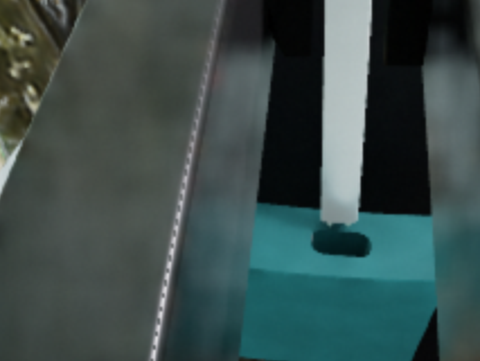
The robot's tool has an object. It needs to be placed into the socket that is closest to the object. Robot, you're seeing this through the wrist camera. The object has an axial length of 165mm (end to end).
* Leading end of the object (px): (339, 225)
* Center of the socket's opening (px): (341, 243)
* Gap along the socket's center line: 0.7 mm
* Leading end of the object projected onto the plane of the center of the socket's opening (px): (338, 227)
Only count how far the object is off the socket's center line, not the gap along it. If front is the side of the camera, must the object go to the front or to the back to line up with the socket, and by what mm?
To the front, 3.8 mm.
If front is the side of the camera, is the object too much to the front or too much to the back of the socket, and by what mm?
Too much to the back, 3.8 mm.
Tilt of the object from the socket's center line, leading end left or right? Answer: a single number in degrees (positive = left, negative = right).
-7
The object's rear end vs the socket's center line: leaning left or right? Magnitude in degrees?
Left, 7 degrees
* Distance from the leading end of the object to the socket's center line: 3.9 mm
